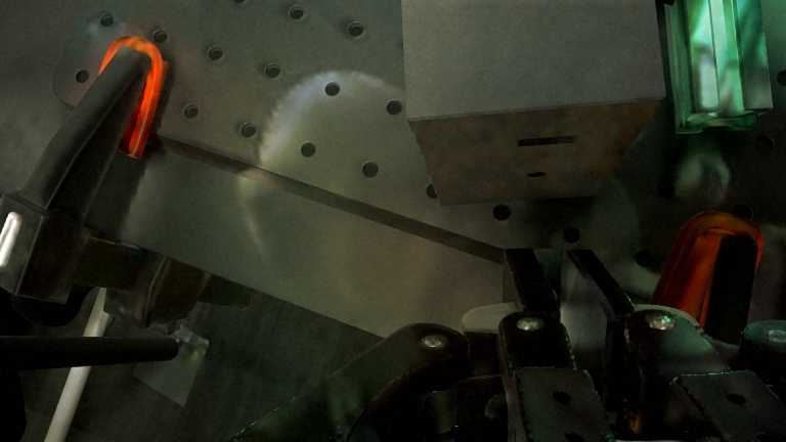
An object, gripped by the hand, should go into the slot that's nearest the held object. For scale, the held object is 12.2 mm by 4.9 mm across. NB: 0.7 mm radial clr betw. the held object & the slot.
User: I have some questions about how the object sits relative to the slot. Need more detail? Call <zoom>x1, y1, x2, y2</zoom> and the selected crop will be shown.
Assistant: <zoom>430, 110, 630, 310</zoom>
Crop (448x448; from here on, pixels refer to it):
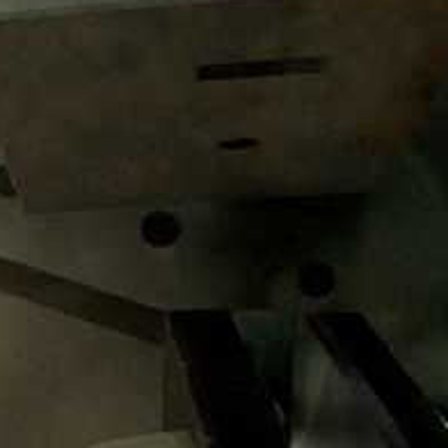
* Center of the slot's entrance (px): [260, 69]
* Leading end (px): [247, 314]
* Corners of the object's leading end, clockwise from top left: [197, 318], [207, 310], [299, 309], [286, 317]
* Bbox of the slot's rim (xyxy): [198, 56, 324, 81]
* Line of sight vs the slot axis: 74.1°
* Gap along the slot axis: 26.7 mm
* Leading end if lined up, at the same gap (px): [279, 303]
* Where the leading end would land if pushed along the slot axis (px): [229, 89]
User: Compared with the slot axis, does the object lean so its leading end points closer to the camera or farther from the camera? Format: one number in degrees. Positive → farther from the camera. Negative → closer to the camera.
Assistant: +3.4
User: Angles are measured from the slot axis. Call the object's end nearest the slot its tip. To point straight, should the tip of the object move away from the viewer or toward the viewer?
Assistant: toward
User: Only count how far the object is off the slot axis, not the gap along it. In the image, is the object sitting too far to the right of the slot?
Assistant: No
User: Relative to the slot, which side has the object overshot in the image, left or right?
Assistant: Left
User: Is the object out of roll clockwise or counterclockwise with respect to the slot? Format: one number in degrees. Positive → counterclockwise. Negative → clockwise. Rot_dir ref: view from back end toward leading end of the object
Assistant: -11.6
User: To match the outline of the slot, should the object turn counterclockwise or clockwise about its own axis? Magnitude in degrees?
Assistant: Counterclockwise, 11.6°
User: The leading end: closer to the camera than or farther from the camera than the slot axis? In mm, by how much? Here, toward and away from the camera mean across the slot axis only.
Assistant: Farther, 7.3 mm
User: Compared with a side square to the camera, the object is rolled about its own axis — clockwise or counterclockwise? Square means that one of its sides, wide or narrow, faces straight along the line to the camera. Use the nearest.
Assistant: Clockwise
